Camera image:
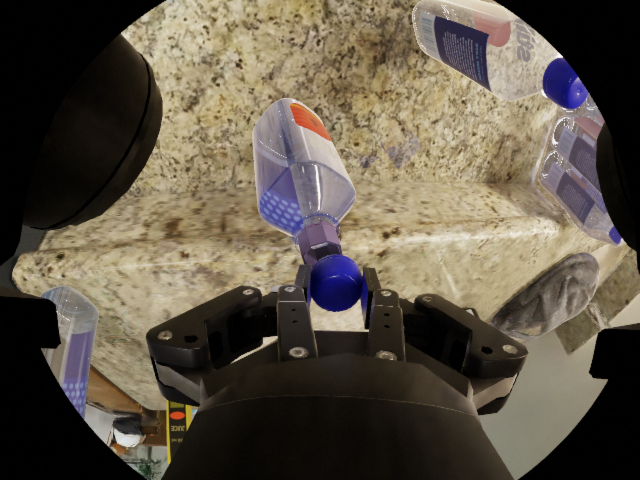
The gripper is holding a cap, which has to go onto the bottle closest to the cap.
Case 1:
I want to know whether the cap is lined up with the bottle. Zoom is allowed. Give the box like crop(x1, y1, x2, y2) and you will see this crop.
crop(280, 210, 380, 310)
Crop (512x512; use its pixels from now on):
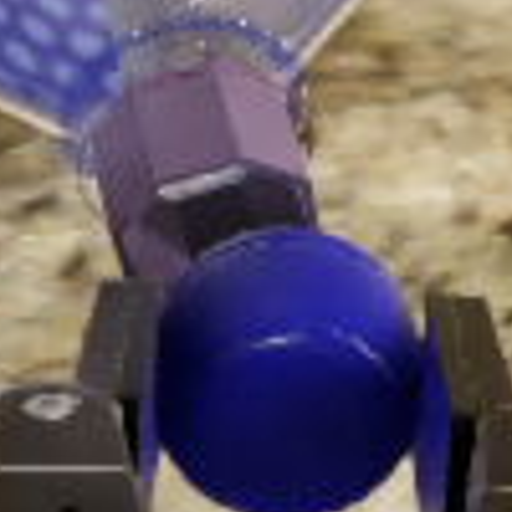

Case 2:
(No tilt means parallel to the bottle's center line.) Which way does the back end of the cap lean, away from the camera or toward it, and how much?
Toward the camera, 23.8 degrees.

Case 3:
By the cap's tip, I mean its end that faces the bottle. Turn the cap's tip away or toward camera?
toward

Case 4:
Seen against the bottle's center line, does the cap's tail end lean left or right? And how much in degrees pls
8.5° left

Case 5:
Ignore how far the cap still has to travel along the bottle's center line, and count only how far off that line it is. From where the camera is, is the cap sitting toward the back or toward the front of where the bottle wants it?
back

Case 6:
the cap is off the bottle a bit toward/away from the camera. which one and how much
away, 9.5 mm
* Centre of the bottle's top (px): [217, 234]
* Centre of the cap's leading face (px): [285, 335]
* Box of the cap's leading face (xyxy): [158, 221, 413, 439]
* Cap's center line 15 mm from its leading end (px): [286, 404]
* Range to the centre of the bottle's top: 19.6 cm
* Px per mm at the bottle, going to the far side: 5.3
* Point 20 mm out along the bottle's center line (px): [253, 366]
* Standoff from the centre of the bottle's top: 10.4 mm
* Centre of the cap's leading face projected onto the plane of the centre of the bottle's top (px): [266, 270]
